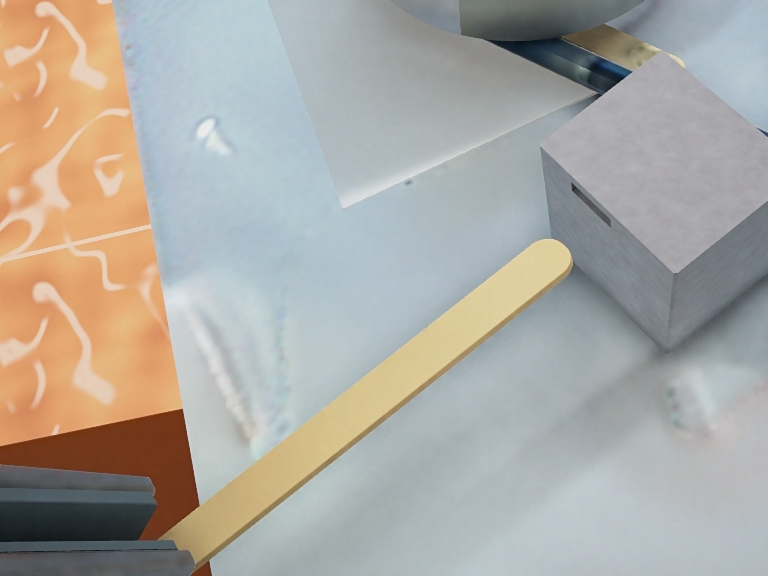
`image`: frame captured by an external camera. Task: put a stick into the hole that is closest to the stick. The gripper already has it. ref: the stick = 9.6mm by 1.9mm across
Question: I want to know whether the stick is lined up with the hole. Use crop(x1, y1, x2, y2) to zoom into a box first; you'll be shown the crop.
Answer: crop(350, 50, 680, 380)
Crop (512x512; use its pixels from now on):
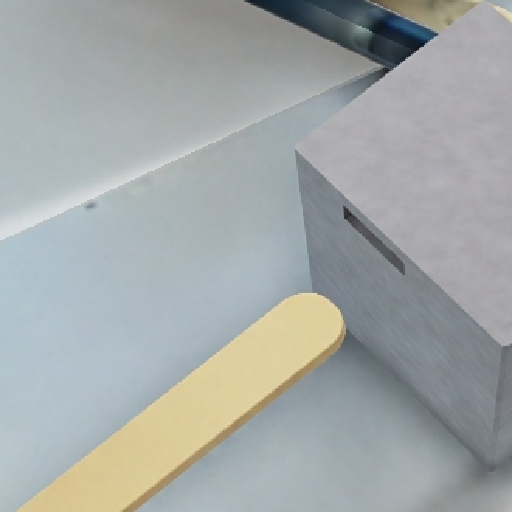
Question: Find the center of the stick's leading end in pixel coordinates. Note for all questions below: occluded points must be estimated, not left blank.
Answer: x=333, y=306
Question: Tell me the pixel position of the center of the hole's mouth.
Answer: x=373, y=240
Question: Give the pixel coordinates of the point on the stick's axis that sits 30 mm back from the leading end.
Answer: x=139, y=459
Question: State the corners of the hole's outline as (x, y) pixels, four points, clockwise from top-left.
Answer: x=343, y=204, x=404, y=263, x=404, y=276, x=344, y=218
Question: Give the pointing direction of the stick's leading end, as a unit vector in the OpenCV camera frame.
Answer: [0.79, -0.61, 0.08]
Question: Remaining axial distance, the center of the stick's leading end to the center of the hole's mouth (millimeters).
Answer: 9.3 mm
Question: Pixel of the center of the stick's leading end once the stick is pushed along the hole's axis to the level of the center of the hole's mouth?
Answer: x=392, y=260
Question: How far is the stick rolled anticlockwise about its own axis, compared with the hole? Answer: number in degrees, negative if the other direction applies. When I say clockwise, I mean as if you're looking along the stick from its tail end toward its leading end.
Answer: 14
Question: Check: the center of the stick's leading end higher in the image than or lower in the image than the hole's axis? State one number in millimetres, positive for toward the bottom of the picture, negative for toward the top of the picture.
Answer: 3.3
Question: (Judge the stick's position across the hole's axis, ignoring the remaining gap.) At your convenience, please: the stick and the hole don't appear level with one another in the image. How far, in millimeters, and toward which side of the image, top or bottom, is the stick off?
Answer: Toward the bottom, 3.3 mm
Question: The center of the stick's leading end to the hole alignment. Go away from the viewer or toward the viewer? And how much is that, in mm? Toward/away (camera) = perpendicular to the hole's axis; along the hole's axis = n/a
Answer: Away, 0.9 mm
